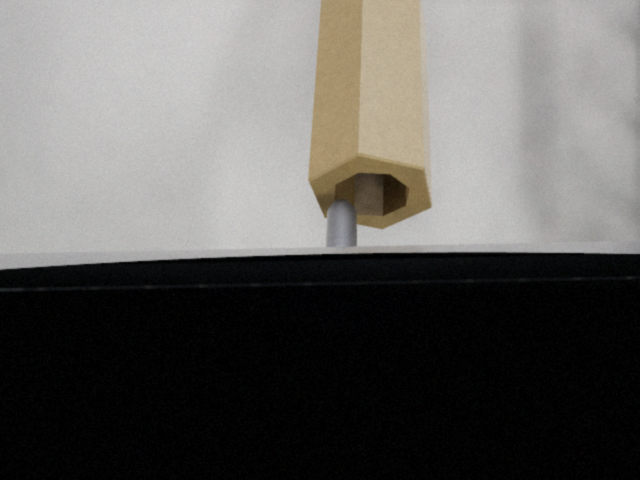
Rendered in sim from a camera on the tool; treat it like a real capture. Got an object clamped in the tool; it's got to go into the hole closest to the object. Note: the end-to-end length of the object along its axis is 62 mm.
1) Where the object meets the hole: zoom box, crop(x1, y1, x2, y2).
crop(220, 60, 470, 310)
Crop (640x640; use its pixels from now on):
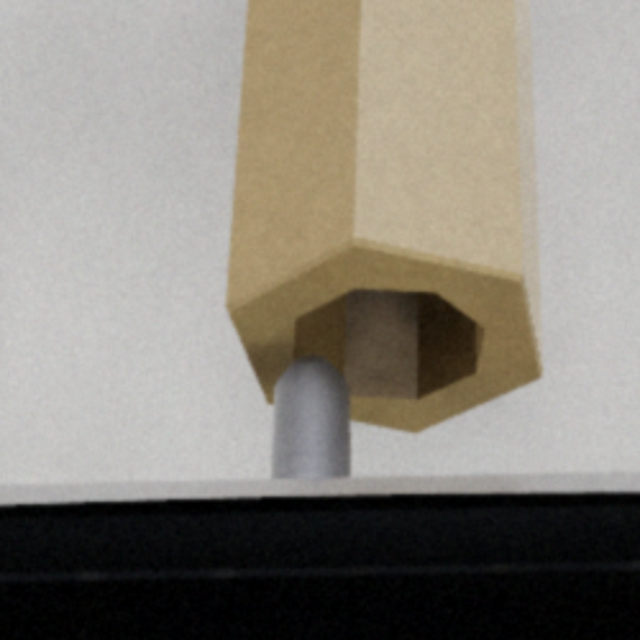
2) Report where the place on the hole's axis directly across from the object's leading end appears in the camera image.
[386, 374]
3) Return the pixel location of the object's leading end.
[312, 371]
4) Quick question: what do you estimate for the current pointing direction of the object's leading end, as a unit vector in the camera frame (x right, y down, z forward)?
[0.04, -0.63, 0.78]
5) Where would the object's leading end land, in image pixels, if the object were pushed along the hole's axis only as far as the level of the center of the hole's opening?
[313, 344]
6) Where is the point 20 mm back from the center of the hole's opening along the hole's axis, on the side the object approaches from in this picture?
[383, 563]
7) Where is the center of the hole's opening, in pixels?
[387, 346]
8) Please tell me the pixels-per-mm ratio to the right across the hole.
12.4
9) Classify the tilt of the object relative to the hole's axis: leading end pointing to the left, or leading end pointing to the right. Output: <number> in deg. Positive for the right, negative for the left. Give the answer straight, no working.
-1
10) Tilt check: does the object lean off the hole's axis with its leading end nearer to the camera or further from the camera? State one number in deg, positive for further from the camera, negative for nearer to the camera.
20
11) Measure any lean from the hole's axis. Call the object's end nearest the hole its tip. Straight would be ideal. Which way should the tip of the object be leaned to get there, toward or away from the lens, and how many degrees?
Toward the lens, 20°
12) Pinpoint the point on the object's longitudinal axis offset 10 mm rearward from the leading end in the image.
[311, 449]
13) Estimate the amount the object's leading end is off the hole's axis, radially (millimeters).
6 mm
